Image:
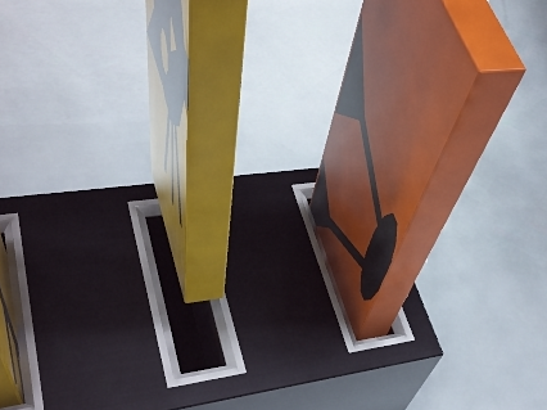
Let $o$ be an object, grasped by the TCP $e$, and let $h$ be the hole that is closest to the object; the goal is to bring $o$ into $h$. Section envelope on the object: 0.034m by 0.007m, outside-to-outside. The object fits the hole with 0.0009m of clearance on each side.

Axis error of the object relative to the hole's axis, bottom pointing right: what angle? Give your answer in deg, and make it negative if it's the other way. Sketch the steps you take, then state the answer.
Bottom at (185, 232)
30 mm back along its center line: (187, 103)
If it were straight, that would be at (190, 118)
The difference has a component of 3.2 px left
At about 6.56 px/mm, that's 3.2 / 6.56 = 0.5 mm
Its rear end leans asin(0.5 / 30) = 1° that way, so its bottom points right
Final answer: +1
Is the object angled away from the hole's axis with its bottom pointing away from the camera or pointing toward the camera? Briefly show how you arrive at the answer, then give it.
If it were straight, the object would be seen about 36° from end-on
It's seen about 43° from end-on
Its rear end leans 43 - 36 = 7° away from the camera, so its bottom points toward the camera
Final answer: Toward
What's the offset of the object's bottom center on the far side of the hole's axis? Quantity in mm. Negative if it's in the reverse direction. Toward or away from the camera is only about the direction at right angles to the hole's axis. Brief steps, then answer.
Bottom at (185, 232), hole at (184, 283)
Gap along the axis ≈ 4.8 mm
Pushed straight in, it lands at (185, 246)
Its miss has a component of 36.4 px away from the camera
Scale that way ≈ 4.31 px/mm
Offset = 36.4 / 4.31 = 8.4 mm
Final answer: +8.4
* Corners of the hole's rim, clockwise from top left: (137, 208), (190, 202), (234, 365), (176, 376)
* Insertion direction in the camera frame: [-0.24, 0.51, 0.83]
